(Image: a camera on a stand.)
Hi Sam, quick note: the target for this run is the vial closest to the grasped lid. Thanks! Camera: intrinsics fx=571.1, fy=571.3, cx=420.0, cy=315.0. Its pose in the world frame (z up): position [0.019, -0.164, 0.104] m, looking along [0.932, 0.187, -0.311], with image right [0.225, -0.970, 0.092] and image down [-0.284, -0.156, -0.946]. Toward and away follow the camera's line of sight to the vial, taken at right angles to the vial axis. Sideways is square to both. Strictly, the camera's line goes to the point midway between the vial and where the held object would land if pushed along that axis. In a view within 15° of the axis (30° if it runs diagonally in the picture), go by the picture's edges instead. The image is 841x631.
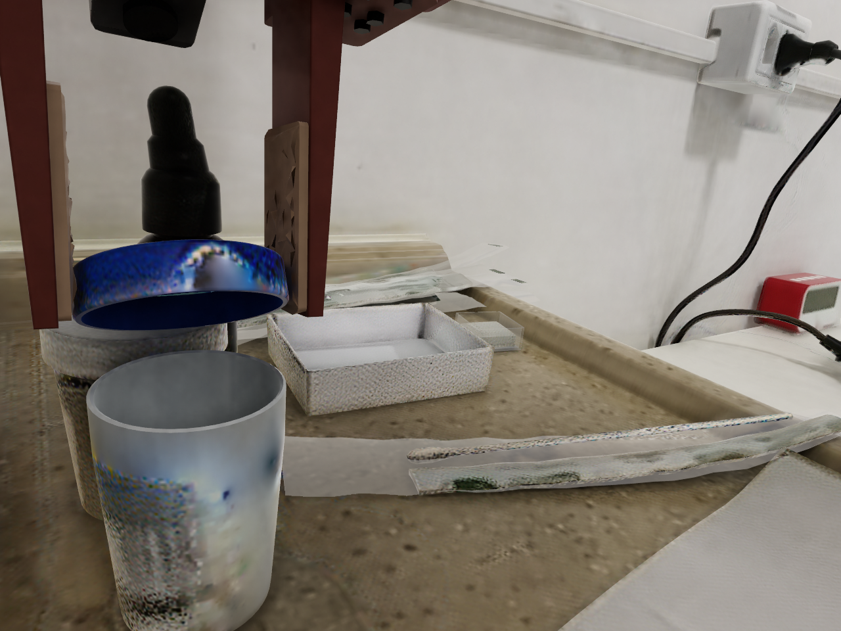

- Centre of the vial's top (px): (192, 384)
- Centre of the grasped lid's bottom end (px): (188, 312)
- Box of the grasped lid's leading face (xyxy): [73, 289, 289, 331]
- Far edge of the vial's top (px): (190, 349)
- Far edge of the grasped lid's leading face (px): (192, 328)
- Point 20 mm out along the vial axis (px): (188, 286)
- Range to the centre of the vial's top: 12.2 cm
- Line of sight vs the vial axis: 65°
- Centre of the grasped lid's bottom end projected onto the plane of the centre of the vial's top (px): (190, 368)
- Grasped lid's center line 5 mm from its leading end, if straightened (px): (187, 289)
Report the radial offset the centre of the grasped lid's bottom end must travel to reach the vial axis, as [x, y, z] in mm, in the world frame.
[-6.1, -4.4, 0.0]
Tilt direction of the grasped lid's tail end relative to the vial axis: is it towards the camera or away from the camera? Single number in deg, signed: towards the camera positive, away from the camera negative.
-29
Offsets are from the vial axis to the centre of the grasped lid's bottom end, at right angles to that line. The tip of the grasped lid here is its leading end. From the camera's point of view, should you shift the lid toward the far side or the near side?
The near side
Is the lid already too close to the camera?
No
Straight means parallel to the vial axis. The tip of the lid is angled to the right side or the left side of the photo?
It is angled to the right side.
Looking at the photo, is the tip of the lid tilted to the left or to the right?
To the right.
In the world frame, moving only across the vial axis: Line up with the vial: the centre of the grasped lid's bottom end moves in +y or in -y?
-y
